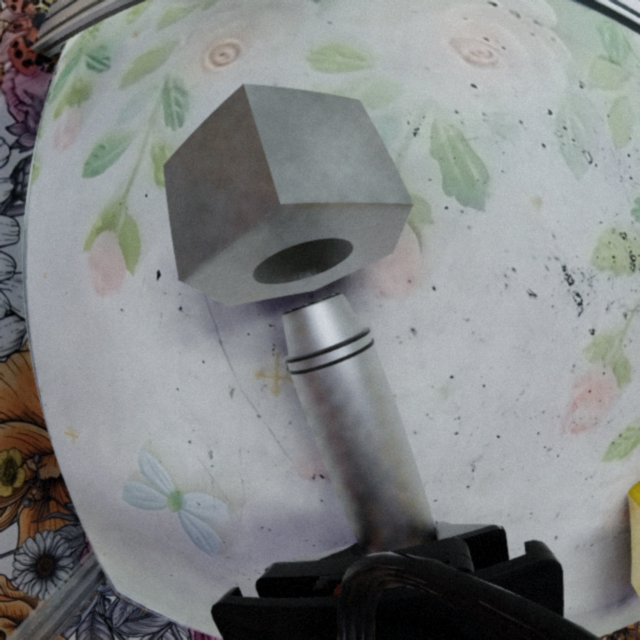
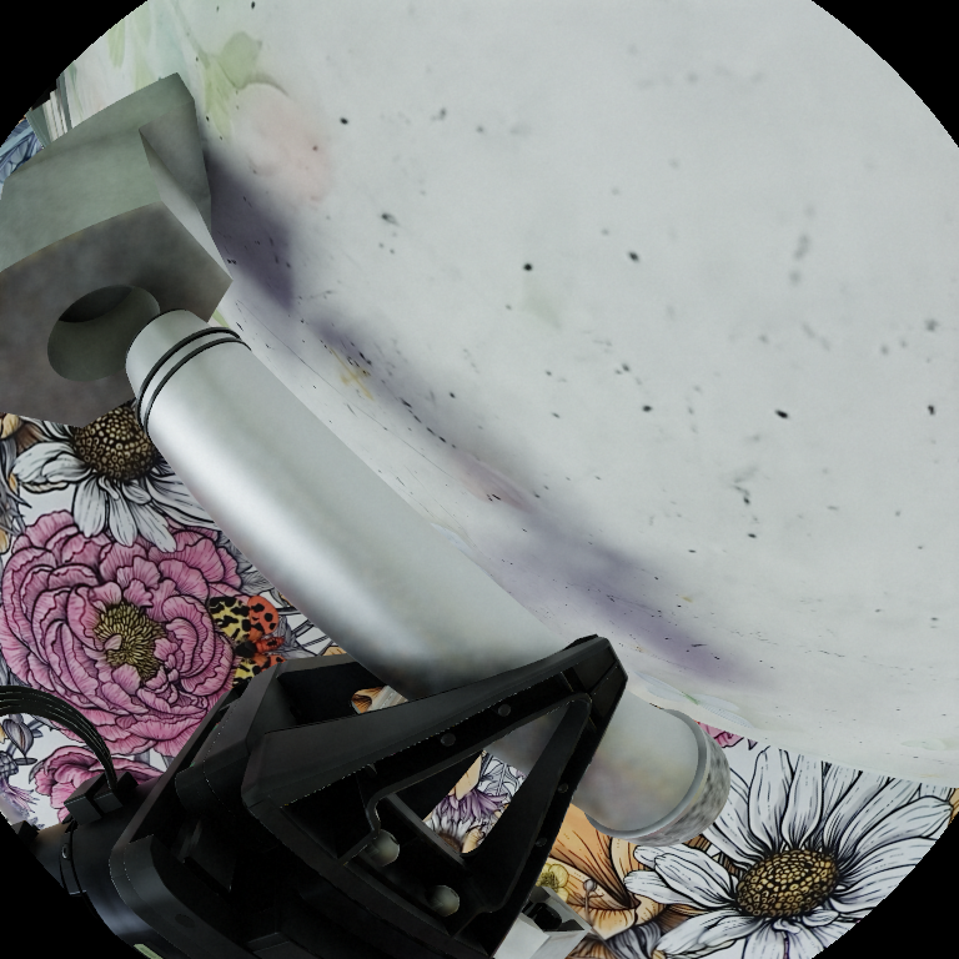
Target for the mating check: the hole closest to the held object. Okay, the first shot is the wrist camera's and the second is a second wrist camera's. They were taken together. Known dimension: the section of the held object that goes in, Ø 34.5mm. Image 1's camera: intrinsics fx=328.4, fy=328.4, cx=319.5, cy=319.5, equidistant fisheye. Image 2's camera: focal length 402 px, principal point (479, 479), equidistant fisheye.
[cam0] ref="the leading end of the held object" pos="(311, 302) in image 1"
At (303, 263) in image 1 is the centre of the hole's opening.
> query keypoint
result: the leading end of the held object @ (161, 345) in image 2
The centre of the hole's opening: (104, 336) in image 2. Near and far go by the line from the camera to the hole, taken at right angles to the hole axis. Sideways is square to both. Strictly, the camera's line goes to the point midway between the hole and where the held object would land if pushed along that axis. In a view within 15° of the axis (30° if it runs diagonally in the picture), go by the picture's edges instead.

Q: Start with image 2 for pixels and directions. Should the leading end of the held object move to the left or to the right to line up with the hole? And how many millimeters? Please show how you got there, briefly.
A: Leading end at (161, 345), hole at (104, 336)
Gap along the axis ≈ 10.6 mm
Pushed straight in, it lands at (151, 318)
Its miss has a component of 50.5 px to the right
Scale that way ≈ 3.47 px/mm
Offset = 50.5 / 3.47 = 14.6 mm
Final answer: 14.6 mm left

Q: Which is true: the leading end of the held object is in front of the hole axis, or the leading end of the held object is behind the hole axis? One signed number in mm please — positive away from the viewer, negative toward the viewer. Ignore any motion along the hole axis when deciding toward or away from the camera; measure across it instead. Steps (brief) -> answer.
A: Image 2: leading end at (161, 345), hole at (104, 336)
Image 1: leading end at (311, 302), hole at (303, 263)
Let g be the gap along the axis, d the offset away from image 2's camera, and s the offset to the right in image 2
s ≈ 14.6 mm
In image 2 it looks 8.5 mm out along the axis: 0.74 g + 0.67 d - 0.05 s = 8.5
In image 1 it looks -1.6 mm across the axis (right is positive): -1.0 d + 0.04 s = -1.6
Solving: g = 10.5 mm, d = 2.2 mm
Final answer: 2.2
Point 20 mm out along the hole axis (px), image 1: (321, 319)
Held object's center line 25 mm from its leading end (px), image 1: (334, 364)
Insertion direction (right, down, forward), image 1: [-0.30, -0.94, 0.15]
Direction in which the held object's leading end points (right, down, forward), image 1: [-0.34, -0.94, -0.05]
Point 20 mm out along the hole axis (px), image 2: (121, 392)
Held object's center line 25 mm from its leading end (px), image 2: (208, 405)
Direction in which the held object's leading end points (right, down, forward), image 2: [-0.71, -0.69, -0.13]
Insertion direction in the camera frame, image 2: [-0.57, -0.82, -0.04]
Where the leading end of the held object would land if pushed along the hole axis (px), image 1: (303, 276)

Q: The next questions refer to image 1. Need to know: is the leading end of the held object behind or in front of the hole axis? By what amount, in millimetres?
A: 14.6 mm behind

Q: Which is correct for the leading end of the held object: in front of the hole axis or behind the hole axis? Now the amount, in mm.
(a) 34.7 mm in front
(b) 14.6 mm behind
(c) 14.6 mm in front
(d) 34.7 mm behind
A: b
